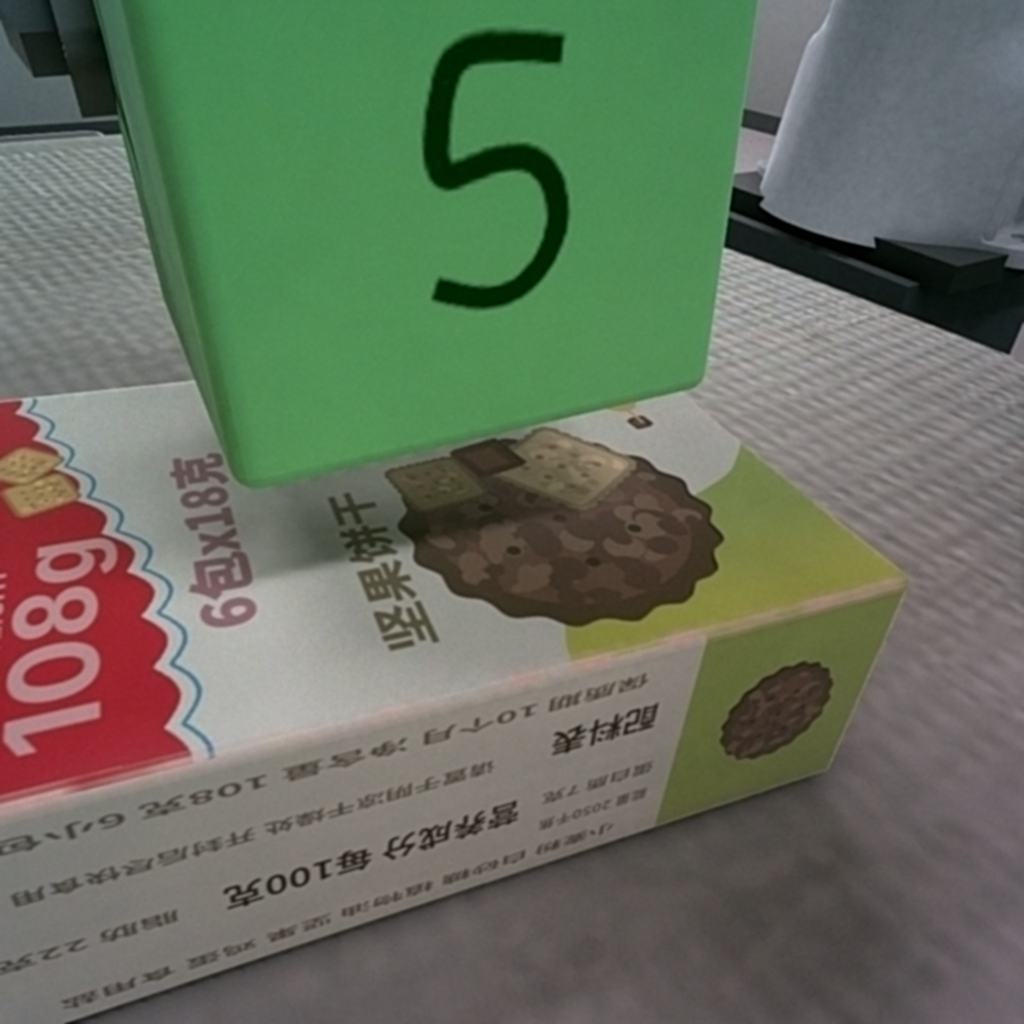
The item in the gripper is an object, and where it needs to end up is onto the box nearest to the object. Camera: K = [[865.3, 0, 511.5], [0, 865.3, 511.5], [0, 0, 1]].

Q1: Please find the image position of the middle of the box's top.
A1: (391, 484)
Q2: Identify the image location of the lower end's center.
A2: (412, 344)
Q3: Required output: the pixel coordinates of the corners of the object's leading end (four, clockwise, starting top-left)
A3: (168, 305), (522, 249), (708, 391), (229, 503)
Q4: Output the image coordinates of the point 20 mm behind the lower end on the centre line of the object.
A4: (403, 225)
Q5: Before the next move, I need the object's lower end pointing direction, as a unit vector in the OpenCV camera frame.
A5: [0.00, 0.81, 0.59]
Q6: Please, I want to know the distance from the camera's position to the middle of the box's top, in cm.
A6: 15.5 cm
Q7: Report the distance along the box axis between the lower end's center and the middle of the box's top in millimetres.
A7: 23.6 mm
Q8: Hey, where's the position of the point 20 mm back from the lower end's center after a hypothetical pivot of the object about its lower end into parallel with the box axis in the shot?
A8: (414, 225)
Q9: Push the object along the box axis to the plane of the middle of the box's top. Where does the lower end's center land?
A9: (411, 463)
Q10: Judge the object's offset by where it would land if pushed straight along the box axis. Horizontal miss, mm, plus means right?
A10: 3.6 mm
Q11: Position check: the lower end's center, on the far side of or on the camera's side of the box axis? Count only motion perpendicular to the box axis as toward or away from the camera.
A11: far side
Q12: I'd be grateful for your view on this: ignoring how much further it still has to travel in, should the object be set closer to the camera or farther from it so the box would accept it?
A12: closer
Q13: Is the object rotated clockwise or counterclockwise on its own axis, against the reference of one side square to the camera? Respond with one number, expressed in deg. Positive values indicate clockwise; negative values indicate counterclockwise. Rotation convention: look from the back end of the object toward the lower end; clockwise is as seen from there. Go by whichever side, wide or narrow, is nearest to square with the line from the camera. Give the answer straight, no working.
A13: -17
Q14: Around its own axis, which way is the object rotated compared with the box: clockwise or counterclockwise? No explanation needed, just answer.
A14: counterclockwise
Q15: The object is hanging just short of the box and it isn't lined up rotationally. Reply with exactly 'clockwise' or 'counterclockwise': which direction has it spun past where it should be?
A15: counterclockwise
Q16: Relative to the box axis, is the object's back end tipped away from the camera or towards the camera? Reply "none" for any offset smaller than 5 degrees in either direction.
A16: none
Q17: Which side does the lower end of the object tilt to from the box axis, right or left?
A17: right
